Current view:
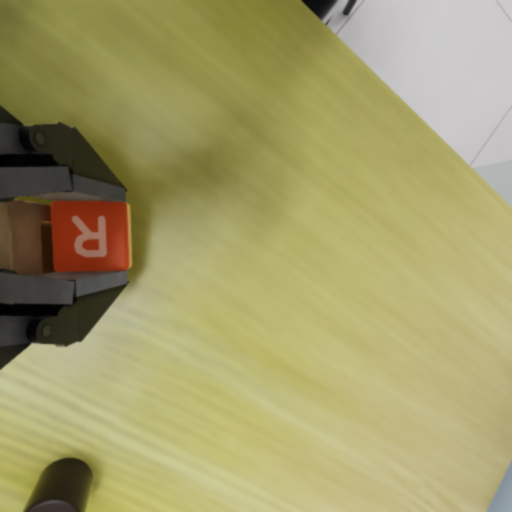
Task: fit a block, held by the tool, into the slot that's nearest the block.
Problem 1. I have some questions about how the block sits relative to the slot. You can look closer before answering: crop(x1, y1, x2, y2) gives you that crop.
crop(10, 100, 230, 320)
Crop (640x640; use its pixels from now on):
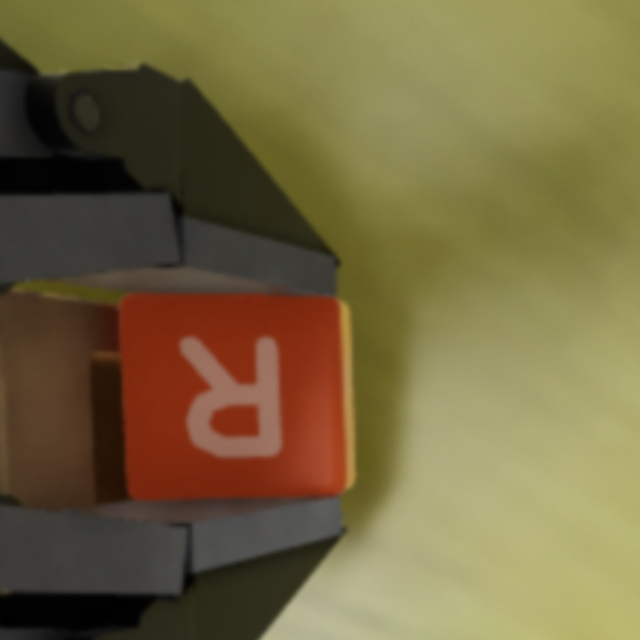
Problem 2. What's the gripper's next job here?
Tilt the block's rear end 12 degrees toward the viewer, pivoting on its leading end. Shift the block 0.9 cm toward the bottom of the picture and 0.1 cm toward the viewer. Then guide it straight in.
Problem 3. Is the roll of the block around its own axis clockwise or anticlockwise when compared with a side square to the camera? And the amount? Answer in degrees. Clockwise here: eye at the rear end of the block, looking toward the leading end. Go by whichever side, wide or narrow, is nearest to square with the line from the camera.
0 degrees
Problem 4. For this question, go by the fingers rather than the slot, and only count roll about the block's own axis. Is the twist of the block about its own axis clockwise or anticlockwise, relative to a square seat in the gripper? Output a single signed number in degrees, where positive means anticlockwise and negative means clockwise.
0
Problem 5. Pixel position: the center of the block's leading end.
(134, 398)
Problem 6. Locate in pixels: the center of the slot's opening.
(124, 460)
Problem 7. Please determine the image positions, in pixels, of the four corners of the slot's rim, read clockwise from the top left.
(89, 351), (148, 355), (155, 557), (98, 574)
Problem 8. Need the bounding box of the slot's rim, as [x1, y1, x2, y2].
[89, 351, 155, 574]
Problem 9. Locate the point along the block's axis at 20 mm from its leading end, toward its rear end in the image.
(274, 396)
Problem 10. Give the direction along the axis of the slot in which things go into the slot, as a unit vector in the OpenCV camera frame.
[-1.00, 0.01, -0.01]
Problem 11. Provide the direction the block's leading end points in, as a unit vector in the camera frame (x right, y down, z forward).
[-0.98, 0.03, -0.22]
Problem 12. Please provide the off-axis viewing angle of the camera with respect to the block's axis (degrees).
73
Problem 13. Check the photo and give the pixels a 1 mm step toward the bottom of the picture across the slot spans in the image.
6.6
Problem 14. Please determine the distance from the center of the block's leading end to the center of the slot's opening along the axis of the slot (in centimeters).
0.1
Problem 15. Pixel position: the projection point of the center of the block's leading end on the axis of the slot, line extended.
(131, 459)
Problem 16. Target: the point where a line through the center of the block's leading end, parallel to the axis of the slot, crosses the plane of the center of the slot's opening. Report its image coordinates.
(127, 398)
